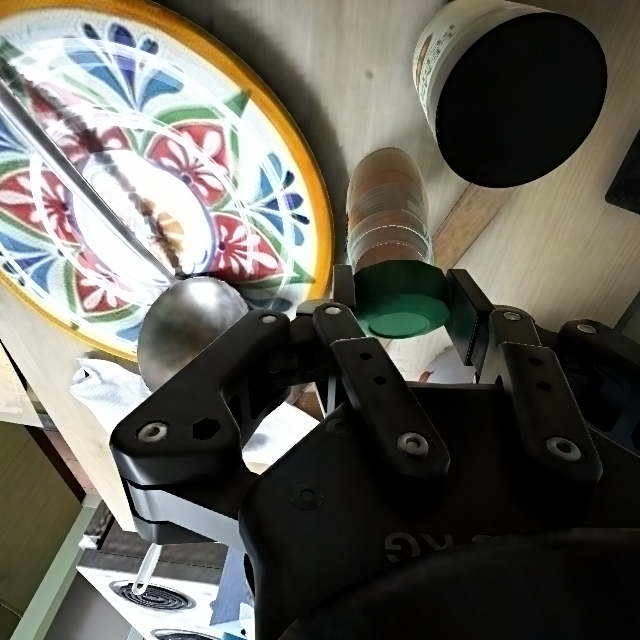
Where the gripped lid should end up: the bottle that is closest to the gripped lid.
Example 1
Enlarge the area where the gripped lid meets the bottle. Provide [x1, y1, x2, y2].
[290, 220, 450, 380]
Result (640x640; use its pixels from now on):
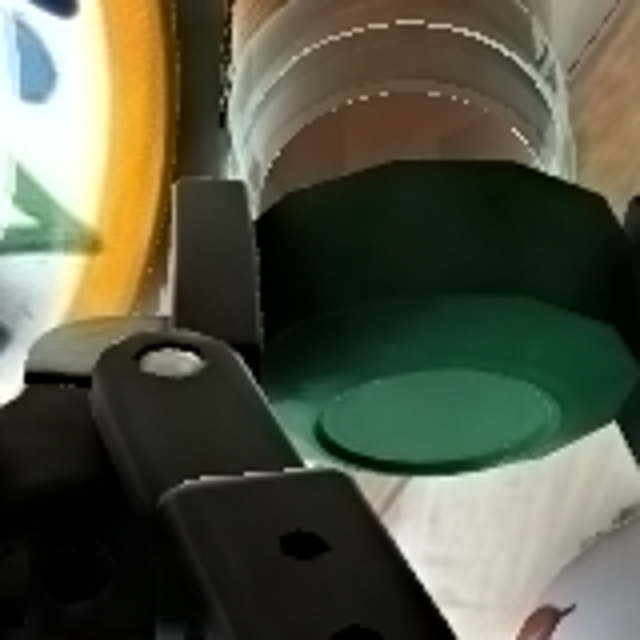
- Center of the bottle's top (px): (401, 223)
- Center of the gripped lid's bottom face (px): (421, 271)
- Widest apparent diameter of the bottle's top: 335 px
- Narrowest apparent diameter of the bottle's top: 274 px
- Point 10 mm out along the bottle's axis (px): (403, 278)
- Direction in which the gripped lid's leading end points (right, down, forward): [0.03, -0.90, 0.44]
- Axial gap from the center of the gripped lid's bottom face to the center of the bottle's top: 9.1 mm
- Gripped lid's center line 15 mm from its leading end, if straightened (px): (427, 363)
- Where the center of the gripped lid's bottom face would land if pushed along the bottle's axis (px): (418, 221)
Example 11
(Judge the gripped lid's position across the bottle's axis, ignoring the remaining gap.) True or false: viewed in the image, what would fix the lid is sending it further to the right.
False
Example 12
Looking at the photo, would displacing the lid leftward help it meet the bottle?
Yes
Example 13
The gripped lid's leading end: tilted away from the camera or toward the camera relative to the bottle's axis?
Toward
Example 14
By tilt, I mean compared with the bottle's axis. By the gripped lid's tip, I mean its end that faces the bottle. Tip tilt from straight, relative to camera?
24° toward the camera.
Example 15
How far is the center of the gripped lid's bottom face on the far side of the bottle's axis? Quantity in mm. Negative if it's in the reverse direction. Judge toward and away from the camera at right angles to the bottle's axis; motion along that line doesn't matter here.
-0.1
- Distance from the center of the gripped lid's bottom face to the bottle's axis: 1.8 mm
